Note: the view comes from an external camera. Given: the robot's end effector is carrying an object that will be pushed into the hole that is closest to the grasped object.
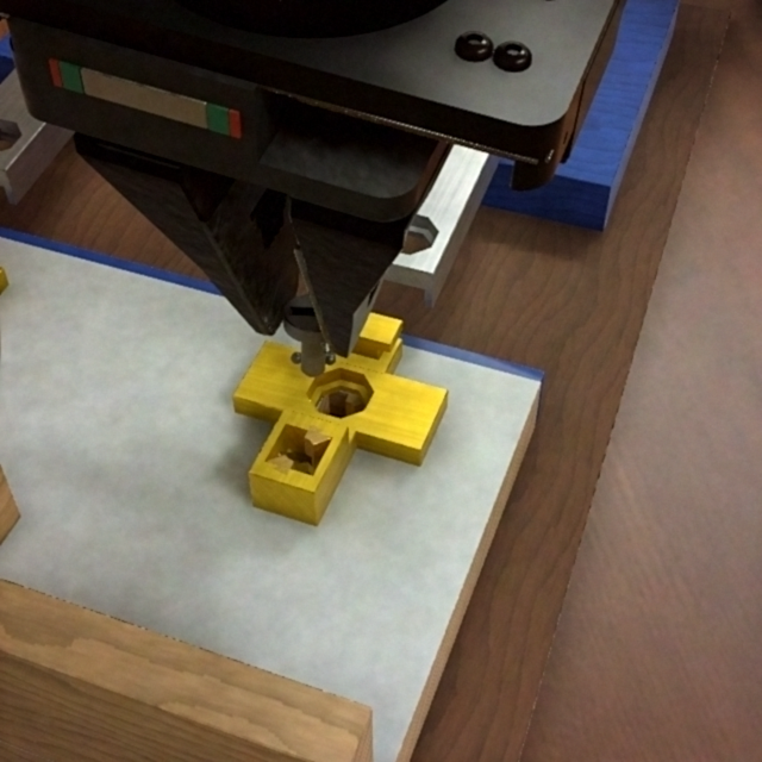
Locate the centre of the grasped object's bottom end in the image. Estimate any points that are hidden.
(312, 372)

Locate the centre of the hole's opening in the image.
(340, 392)

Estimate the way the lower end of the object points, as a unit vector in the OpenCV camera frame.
[-0.06, 0.76, 0.65]

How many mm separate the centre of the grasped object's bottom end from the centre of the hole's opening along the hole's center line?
3.5 mm

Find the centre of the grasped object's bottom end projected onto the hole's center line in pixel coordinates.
(339, 383)

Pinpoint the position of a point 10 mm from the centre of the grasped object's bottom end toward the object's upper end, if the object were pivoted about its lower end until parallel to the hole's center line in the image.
(310, 343)

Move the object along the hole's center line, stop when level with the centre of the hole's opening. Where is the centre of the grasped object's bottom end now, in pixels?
(313, 382)

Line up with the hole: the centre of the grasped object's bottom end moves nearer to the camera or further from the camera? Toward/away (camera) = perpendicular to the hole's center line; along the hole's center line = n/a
Nearer

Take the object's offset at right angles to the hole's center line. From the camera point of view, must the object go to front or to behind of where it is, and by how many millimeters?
To front, 3.8 mm

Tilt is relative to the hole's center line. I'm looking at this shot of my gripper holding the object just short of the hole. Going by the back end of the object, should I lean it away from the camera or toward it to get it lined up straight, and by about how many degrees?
Toward the camera, 7°

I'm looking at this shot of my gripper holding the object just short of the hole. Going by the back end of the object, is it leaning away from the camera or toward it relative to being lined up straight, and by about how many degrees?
Away from the camera, 7°

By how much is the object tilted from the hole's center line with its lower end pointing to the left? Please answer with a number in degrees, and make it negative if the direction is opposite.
4

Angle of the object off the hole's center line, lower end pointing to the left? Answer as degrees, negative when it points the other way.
4
